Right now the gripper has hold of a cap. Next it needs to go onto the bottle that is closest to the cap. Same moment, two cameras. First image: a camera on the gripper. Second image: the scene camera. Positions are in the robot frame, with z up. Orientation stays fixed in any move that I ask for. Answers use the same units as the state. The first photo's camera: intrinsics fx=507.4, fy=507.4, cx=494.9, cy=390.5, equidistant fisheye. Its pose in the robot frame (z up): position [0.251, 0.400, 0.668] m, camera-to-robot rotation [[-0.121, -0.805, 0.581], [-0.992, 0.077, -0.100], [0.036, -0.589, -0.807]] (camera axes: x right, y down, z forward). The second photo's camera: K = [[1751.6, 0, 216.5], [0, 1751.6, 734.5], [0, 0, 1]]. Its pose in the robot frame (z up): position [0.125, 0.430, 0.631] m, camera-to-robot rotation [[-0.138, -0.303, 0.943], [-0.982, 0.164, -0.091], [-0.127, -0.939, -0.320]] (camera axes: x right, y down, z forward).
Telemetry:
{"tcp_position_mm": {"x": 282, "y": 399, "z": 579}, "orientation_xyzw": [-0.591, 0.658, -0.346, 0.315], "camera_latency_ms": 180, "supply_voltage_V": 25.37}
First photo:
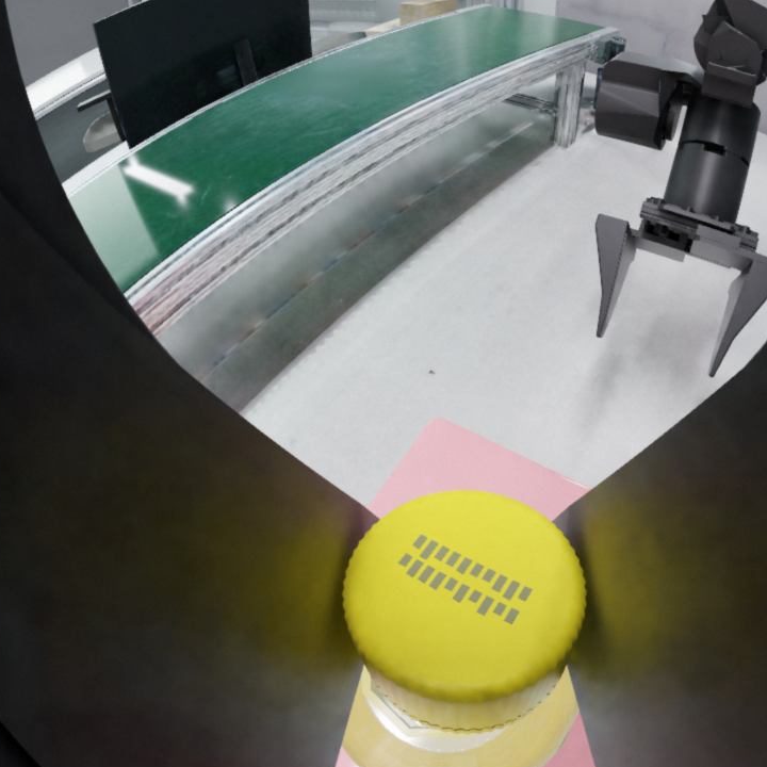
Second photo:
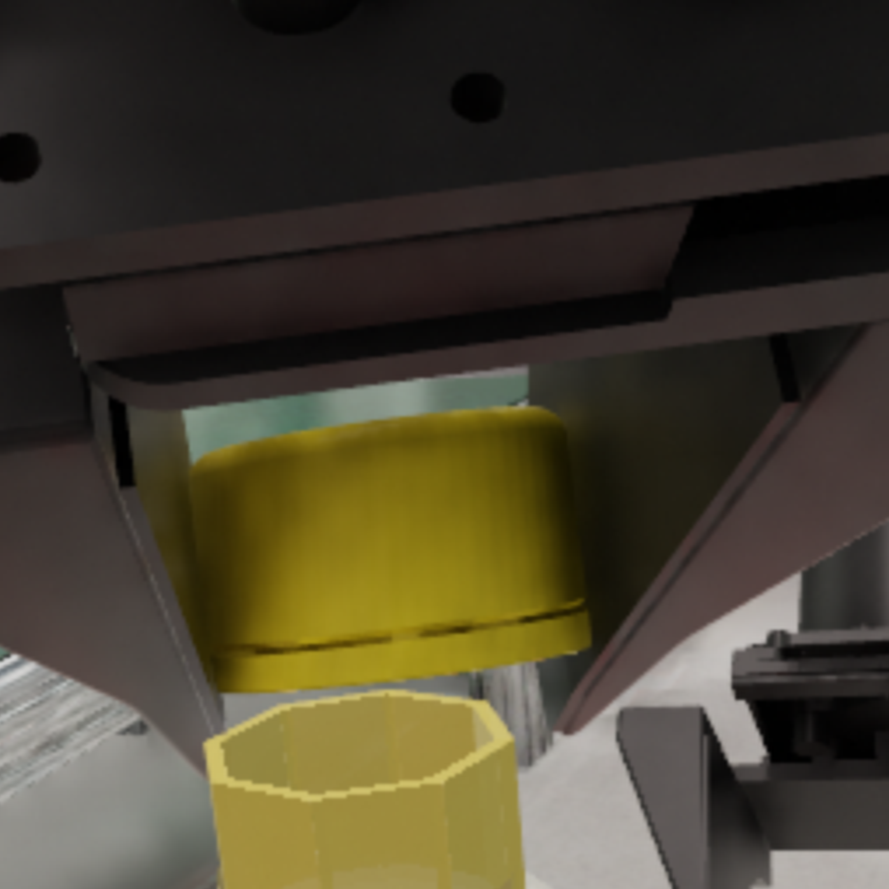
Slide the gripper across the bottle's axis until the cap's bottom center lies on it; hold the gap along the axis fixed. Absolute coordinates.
{"x": 278, "y": 404, "z": 579}
